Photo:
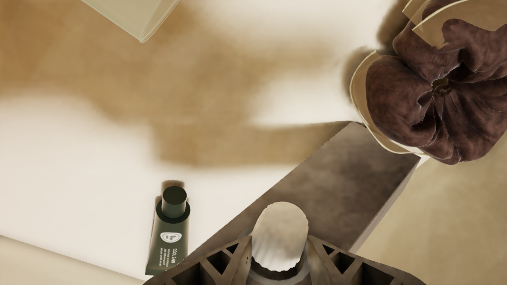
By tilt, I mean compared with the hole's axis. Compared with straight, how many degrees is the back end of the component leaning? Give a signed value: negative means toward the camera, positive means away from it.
-4°

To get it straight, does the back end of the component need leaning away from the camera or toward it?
Away from the camera

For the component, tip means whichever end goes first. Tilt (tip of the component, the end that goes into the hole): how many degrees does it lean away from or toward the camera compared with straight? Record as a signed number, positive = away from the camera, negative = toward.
4°
